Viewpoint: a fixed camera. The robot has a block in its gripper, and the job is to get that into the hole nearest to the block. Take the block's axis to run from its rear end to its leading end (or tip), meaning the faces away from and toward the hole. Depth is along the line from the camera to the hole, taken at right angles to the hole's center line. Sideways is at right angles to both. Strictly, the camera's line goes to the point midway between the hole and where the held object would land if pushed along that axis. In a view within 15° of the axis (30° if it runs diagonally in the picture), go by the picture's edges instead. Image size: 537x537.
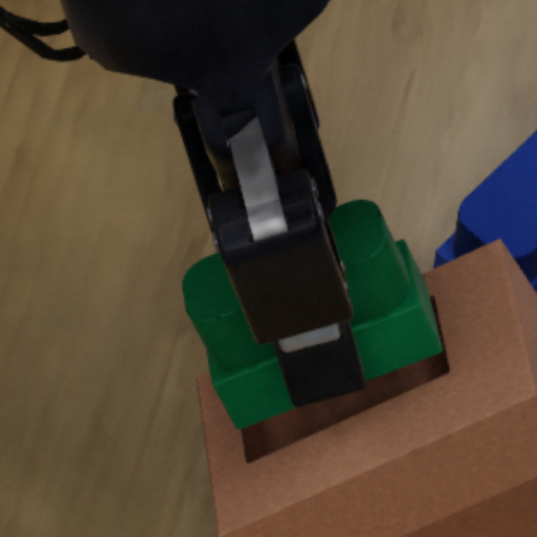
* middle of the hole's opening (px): [340, 379]
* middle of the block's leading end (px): [332, 357]
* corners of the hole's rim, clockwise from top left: [234, 385], [434, 294], [450, 372], [246, 464]
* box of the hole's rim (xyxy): [234, 294, 450, 464]
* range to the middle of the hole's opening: 116.8 cm
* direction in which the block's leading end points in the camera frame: [0.35, 0.69, 0.63]
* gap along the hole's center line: 8.7 mm
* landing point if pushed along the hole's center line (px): [345, 376]
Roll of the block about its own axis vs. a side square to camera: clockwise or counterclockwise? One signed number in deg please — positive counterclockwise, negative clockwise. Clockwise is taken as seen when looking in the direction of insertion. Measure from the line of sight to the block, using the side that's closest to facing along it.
-10
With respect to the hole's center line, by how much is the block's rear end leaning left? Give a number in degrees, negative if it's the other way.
-7
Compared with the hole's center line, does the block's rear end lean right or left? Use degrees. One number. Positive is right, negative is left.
7
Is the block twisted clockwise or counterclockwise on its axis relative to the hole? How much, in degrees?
2° counterclockwise
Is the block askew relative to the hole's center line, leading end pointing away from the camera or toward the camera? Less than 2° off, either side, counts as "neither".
neither
